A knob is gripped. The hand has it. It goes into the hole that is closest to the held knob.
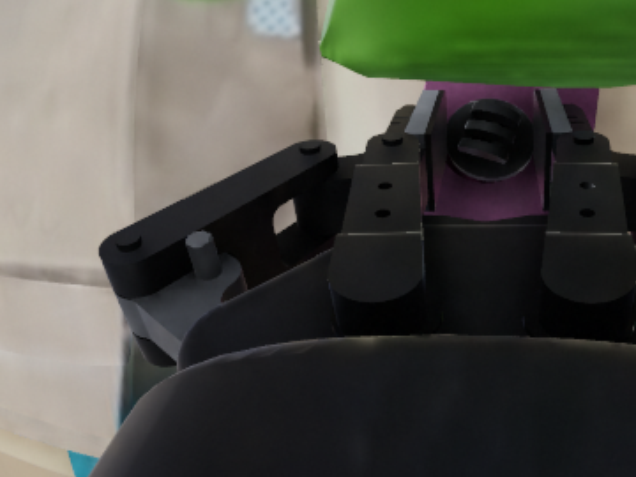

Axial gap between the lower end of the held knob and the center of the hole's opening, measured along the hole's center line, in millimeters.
Can't tell exactly from nearly end-on: about 0 to 17 mm. A side view would help.
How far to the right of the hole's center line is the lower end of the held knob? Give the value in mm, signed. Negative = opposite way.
1.8
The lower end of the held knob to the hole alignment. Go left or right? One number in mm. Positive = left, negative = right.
1.8
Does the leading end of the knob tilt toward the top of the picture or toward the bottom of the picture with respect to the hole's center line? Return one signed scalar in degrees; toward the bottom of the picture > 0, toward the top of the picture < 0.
1
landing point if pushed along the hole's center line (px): (490, 143)
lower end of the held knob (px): (490, 143)
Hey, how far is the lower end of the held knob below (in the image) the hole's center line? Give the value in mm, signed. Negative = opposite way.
0.5
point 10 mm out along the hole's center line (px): (484, 135)
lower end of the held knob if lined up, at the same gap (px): (484, 141)
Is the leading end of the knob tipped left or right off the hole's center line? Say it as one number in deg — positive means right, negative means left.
0
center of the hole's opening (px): (484, 142)
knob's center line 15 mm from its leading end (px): (489, 131)
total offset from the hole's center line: 1.8 mm
